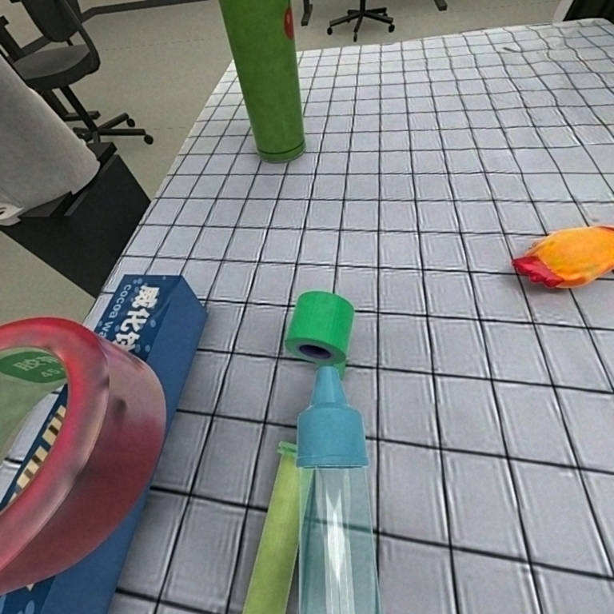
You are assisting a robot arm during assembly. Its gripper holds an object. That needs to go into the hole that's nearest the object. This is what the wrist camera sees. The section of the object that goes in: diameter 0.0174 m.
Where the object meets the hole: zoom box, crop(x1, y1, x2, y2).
crop(250, 320, 420, 490)
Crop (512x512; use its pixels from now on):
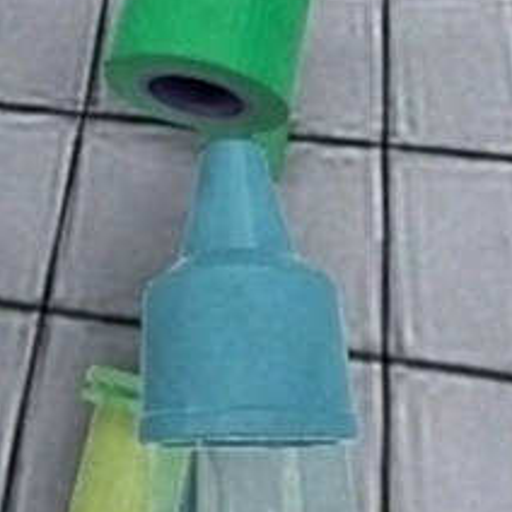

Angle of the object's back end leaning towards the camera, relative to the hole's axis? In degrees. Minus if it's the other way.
3

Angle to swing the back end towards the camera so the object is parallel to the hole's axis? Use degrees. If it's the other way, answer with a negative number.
-3

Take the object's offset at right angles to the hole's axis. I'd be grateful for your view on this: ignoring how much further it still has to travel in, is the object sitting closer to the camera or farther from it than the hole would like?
closer

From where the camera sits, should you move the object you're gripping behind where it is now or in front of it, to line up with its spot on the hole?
Behind

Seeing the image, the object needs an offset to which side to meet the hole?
The left

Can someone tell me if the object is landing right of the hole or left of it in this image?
It's landing right of it.
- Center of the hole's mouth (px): [194, 97]
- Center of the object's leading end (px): [232, 147]
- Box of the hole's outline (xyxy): [146, 75, 244, 117]
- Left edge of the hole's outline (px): [146, 85]
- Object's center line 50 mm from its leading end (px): [248, 459]
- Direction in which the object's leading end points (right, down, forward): [-0.01, -0.84, 0.54]
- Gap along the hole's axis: 1.0 cm
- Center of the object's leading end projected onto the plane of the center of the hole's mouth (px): [242, 98]
